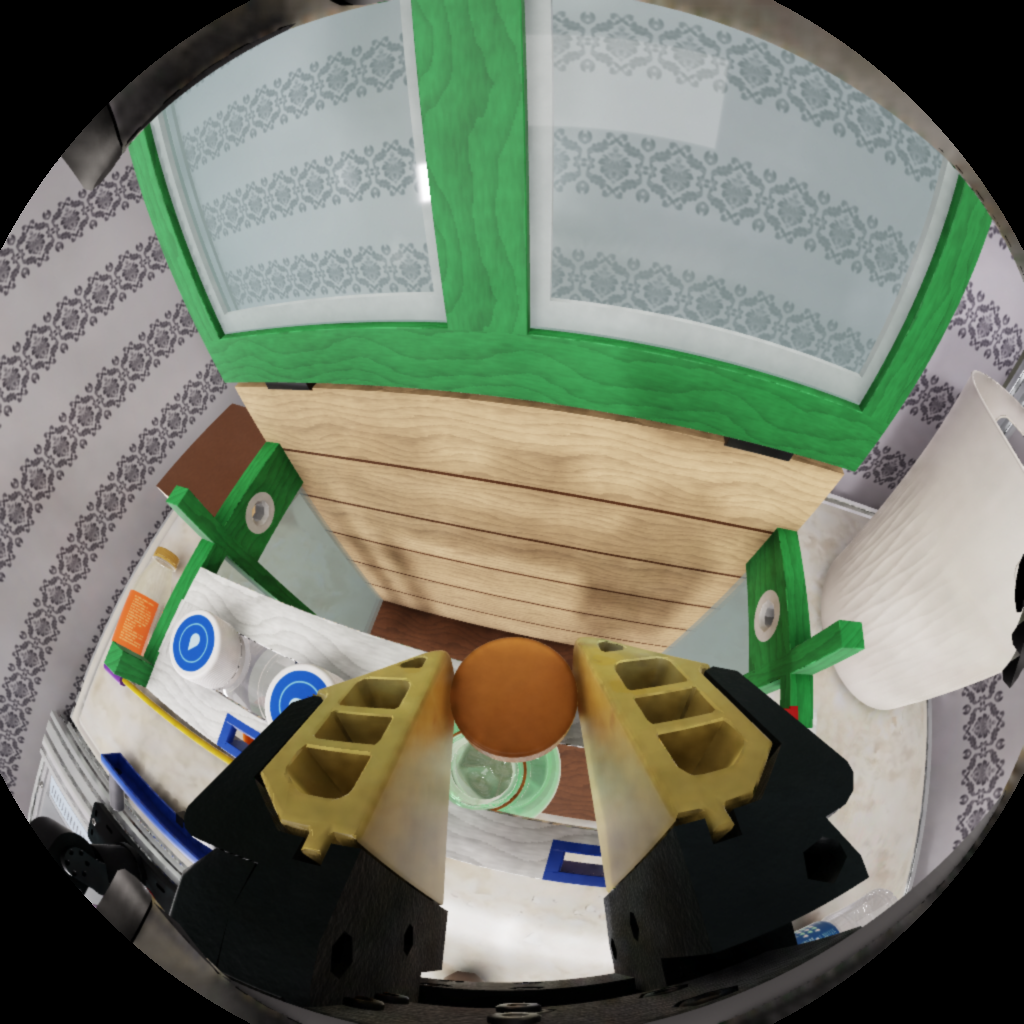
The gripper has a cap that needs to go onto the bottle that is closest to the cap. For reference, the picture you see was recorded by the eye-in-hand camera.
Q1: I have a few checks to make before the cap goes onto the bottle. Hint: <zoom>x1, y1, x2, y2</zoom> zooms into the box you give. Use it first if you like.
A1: <zoom>410, 570, 700, 860</zoom>
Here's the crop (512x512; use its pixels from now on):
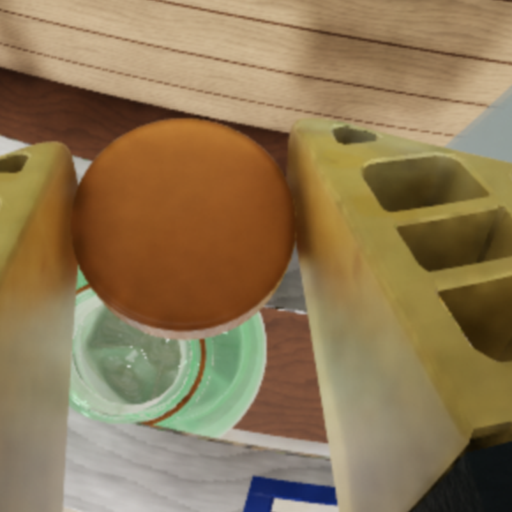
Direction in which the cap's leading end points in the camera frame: [0.03, 0.64, 0.77]
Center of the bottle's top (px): (115, 354)
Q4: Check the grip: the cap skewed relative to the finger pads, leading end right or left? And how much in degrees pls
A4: Left, 0.6 deg
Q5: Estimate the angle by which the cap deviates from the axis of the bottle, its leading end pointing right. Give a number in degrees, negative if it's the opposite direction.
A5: -0.2
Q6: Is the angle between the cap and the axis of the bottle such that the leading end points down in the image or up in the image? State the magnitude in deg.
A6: Down, 4.6 deg
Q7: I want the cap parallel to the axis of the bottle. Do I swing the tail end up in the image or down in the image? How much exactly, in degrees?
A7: Down, 4.6 deg
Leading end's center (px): (184, 238)
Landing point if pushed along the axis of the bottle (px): (187, 253)
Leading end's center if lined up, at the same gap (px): (98, 358)
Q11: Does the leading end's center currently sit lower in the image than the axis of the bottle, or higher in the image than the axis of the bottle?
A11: Higher
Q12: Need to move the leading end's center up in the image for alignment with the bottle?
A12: No
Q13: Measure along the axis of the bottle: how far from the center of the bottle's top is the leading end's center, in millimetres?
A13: Unclear when looking along the axis: probably 10 to 23 mm. A side view would settle it.
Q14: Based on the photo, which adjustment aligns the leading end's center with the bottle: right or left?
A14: Left
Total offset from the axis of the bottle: 21.7 mm
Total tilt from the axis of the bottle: 4.6 deg
